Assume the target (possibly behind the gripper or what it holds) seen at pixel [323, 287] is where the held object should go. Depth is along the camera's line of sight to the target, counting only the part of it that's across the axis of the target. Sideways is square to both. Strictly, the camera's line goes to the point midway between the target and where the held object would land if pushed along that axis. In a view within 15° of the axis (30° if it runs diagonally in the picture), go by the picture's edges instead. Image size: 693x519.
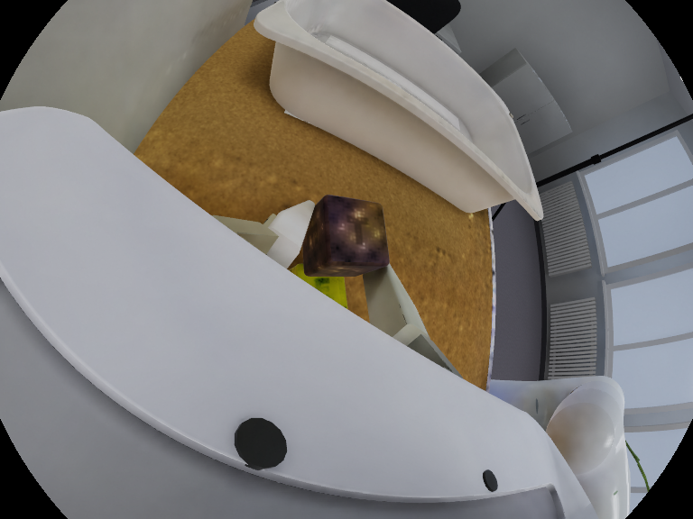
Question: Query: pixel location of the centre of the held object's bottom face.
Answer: x=329, y=248
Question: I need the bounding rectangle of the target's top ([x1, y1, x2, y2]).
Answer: [298, 263, 348, 315]
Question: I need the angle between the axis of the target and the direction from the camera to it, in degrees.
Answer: 25 deg
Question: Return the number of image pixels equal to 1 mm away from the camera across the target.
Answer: 1.3
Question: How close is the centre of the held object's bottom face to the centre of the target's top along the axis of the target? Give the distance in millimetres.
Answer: 26.0 mm
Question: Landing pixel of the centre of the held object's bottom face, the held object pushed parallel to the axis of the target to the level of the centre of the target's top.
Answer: x=313, y=257
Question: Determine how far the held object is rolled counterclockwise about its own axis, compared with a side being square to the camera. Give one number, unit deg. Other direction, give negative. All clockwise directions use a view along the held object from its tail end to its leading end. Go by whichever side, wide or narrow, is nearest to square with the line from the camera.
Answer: -31
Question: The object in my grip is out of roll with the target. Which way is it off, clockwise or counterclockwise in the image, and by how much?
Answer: Clockwise, by 2°.
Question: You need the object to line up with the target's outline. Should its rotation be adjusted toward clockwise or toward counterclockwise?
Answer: It should be adjusted toward counterclockwise.
